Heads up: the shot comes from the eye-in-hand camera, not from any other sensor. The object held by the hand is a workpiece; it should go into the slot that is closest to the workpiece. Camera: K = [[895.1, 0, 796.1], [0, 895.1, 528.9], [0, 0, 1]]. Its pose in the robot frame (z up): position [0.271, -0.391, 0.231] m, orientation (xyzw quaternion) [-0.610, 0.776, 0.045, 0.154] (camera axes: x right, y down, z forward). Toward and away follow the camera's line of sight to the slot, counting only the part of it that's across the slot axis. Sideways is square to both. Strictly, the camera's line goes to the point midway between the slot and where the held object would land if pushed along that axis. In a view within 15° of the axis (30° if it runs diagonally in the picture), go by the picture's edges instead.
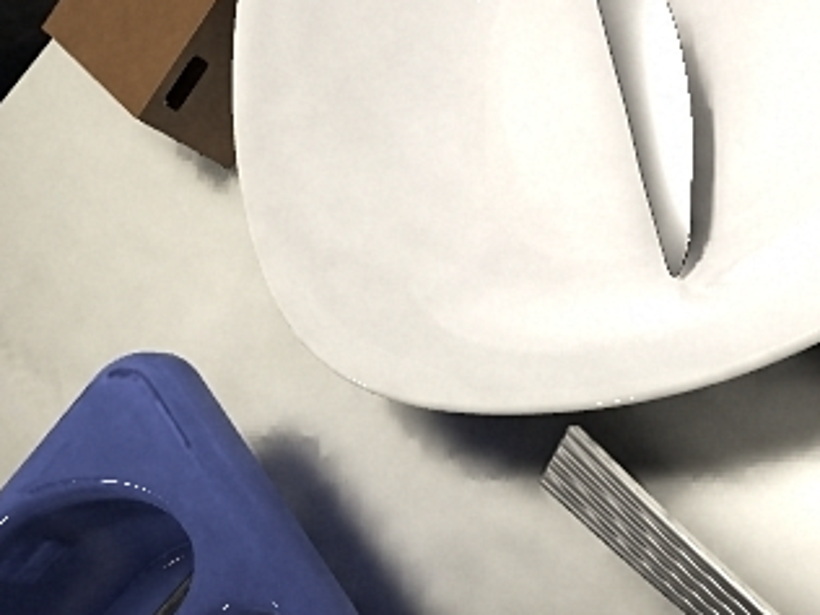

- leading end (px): x=556, y=452
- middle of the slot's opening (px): x=186, y=83
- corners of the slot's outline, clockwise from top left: x=194, y=53, x=210, y=63, x=177, y=112, x=161, y=102
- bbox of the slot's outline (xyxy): [161, 53, 210, 112]
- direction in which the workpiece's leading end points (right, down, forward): [-0.71, -0.60, 0.36]
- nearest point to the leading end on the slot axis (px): x=583, y=448
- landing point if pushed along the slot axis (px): x=153, y=76
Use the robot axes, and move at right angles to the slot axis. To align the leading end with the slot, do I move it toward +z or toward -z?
-z
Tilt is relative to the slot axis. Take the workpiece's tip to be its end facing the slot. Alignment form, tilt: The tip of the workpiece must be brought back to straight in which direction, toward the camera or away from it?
The tip must be brought back 3° toward the camera.
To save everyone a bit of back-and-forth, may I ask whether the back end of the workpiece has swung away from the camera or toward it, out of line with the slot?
Toward
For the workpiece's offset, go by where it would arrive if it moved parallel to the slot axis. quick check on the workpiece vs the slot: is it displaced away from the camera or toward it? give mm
toward the camera, 6.8 mm
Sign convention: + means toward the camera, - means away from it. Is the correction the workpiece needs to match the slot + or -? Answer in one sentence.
The correction is -.
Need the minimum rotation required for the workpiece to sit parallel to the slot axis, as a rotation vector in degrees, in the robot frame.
[2, -3, -1]
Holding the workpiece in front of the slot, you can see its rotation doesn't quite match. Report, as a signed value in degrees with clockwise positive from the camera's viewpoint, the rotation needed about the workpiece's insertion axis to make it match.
+11 degrees
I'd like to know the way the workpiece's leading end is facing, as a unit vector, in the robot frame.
[0.79, 0.61, -0.06]
